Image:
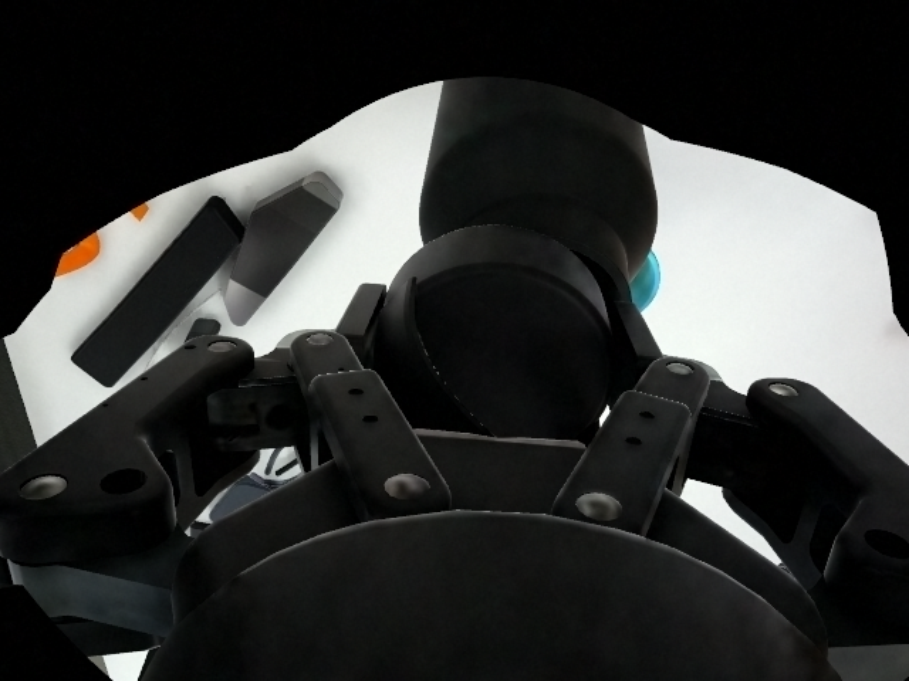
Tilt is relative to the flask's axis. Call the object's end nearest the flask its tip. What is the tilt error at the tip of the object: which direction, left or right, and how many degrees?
Left, 2°
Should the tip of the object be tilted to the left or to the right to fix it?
The tip should be tilted to the right.
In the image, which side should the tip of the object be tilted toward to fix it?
Right
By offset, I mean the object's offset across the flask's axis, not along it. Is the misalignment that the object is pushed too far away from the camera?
No
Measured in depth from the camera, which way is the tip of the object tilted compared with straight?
Away from the camera
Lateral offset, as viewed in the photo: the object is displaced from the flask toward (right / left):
Left
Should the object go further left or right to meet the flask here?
right
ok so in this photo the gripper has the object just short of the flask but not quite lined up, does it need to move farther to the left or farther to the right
farther to the right
